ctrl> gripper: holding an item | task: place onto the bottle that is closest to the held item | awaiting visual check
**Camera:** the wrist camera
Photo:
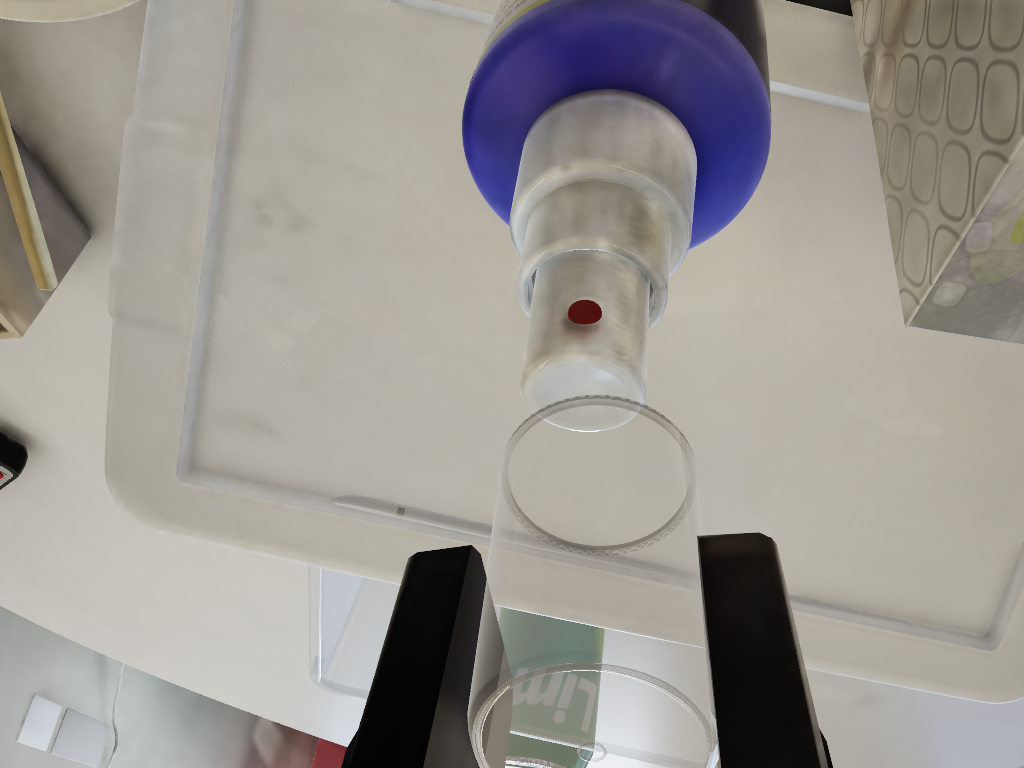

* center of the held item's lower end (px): (597, 477)
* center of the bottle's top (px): (581, 397)
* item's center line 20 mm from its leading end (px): (595, 601)
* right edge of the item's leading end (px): (695, 487)
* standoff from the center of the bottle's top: 11.9 mm
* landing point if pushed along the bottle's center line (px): (606, 399)
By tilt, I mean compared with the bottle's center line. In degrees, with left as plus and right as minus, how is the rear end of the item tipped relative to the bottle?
-3°
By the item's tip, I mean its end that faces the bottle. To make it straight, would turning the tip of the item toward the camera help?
Yes
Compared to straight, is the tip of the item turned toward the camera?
No
